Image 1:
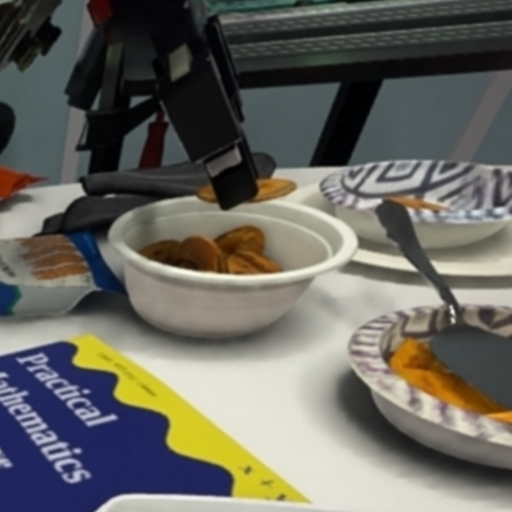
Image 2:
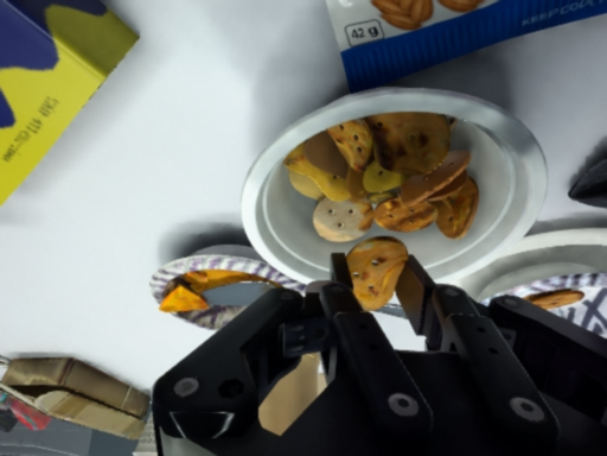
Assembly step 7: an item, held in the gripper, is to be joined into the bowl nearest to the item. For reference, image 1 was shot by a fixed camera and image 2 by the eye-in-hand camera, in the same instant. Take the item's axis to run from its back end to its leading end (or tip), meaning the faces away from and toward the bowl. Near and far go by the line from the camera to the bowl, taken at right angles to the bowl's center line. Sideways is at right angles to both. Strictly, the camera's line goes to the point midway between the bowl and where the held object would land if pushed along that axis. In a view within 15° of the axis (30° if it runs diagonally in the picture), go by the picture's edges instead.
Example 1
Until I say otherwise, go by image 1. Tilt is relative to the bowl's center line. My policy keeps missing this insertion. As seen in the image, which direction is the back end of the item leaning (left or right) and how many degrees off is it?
Left, 6 degrees
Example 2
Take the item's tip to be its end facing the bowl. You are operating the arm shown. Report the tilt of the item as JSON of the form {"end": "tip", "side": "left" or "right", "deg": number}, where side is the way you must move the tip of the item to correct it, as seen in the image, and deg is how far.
{"end": "tip", "side": "left", "deg": 6}
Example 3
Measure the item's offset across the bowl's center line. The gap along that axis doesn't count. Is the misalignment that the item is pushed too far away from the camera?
No
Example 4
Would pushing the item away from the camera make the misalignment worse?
No
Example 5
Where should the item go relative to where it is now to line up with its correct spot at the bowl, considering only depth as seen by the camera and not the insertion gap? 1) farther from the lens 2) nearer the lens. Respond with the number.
1
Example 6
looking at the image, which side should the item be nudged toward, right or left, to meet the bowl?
left
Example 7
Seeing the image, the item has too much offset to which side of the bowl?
The right
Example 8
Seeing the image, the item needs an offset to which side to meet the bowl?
The left
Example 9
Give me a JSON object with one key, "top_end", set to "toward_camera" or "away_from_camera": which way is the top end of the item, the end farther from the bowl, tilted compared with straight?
{"top_end": "toward_camera"}
